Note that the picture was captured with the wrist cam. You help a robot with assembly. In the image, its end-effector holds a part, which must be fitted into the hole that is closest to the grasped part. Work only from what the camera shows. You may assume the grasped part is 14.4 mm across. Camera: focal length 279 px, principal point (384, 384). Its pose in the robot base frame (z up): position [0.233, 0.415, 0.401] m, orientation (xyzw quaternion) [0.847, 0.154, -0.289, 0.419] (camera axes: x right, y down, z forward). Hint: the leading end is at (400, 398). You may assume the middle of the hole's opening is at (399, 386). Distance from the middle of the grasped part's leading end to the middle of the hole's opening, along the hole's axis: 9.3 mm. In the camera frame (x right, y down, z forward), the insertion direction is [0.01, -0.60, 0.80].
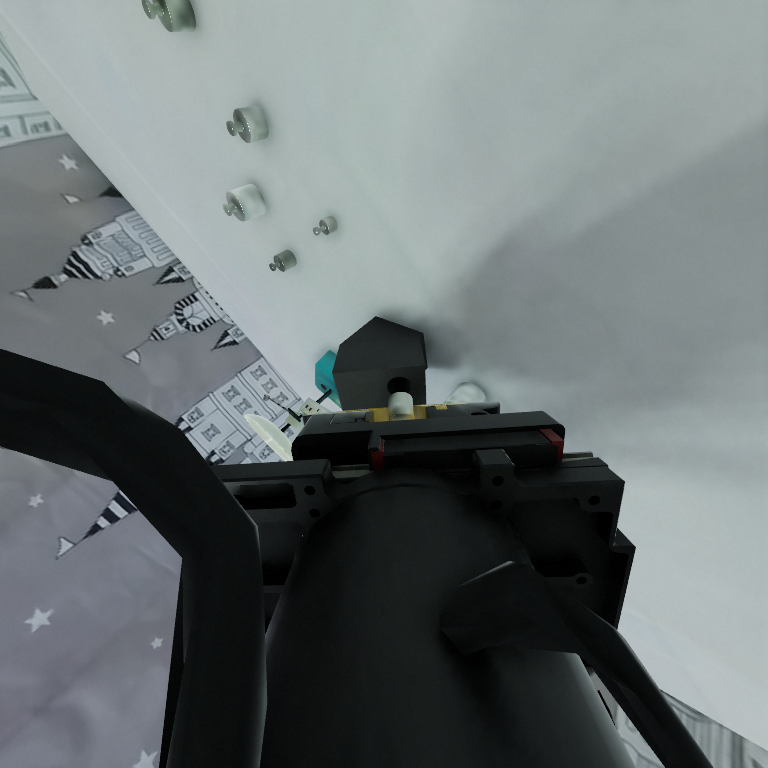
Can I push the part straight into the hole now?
No. Swing the part's rear end 14 deg towards the camera, pivoting on its leading end. Move the part 2 mm towards the camera. Then push it straight in.

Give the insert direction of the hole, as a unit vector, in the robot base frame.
[-0.58, -0.27, -0.76]

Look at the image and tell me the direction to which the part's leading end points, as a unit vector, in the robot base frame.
[-0.64, -0.03, -0.77]

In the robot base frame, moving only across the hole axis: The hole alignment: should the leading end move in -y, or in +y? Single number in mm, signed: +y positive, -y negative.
2
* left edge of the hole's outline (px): (386, 387)
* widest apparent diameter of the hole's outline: 25 px
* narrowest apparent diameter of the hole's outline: 19 px
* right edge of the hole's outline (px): (411, 386)
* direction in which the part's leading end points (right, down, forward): [-0.03, -0.78, 0.63]
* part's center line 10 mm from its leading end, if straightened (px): (400, 410)
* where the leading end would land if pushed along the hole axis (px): (399, 388)
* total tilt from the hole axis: 14 deg
